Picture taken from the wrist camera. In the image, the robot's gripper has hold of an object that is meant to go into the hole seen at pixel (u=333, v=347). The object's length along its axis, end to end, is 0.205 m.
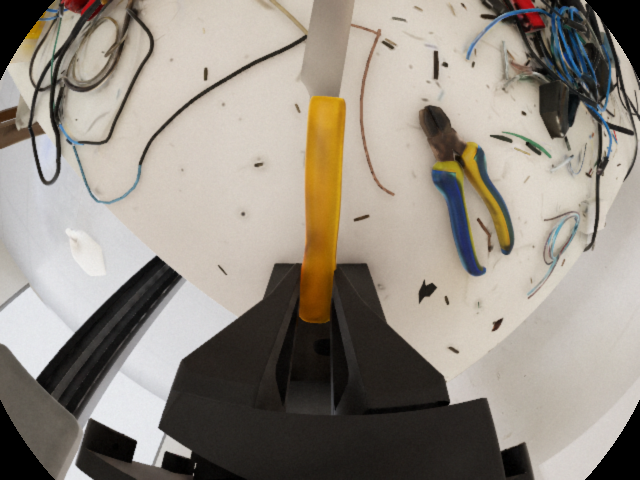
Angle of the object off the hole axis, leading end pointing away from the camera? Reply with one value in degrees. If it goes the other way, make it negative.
0

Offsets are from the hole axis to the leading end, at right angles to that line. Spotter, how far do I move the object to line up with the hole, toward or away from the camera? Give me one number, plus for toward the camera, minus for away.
+11.7 mm

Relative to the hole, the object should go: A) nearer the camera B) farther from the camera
A
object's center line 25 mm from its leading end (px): [317, 279]
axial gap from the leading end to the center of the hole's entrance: 8.2 mm
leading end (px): [315, 319]

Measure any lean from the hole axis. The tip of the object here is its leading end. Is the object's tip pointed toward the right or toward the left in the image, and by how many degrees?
Toward the left, 3°
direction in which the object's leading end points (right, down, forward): [-0.06, 0.92, 0.40]
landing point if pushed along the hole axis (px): [315, 330]
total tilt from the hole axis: 3 degrees
